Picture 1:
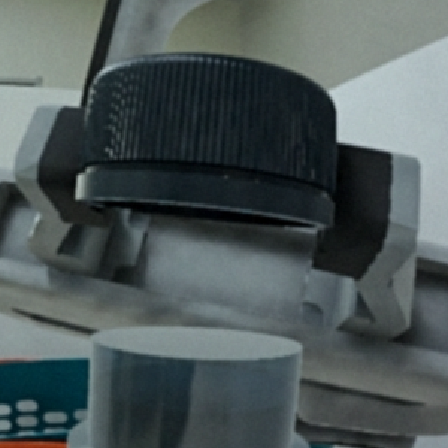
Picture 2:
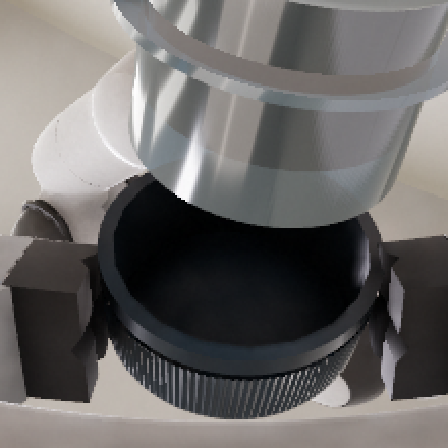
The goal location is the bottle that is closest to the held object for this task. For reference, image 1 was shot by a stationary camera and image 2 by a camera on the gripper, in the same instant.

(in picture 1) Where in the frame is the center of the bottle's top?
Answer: (196, 339)

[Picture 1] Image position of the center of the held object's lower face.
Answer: (203, 214)

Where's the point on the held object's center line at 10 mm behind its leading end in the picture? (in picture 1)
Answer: (209, 150)

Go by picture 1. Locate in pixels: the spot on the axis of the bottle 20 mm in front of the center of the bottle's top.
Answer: (202, 209)

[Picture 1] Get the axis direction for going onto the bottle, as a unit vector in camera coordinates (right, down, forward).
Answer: [-0.04, 1.00, 0.03]

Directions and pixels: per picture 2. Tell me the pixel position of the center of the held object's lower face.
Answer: (242, 241)

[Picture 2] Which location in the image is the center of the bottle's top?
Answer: (266, 133)

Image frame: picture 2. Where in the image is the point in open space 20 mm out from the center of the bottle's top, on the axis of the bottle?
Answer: (239, 248)

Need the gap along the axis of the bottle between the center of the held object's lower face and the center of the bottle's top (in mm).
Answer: 19.2

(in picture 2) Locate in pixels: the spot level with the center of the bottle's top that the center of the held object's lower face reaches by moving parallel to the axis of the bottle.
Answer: (269, 131)

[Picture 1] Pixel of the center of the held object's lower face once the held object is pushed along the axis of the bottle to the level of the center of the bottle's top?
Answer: (198, 340)

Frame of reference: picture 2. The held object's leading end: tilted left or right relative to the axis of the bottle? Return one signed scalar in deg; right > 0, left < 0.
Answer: -4.1

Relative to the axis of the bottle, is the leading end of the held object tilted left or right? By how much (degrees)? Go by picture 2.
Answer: 4.1 deg left

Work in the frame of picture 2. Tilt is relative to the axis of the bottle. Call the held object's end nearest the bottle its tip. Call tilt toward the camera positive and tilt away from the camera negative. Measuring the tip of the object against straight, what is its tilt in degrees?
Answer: +3.9°

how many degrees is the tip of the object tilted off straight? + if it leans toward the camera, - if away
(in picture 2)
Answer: +3.9°

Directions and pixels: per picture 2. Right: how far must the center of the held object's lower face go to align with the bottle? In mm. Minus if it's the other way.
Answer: -0.2
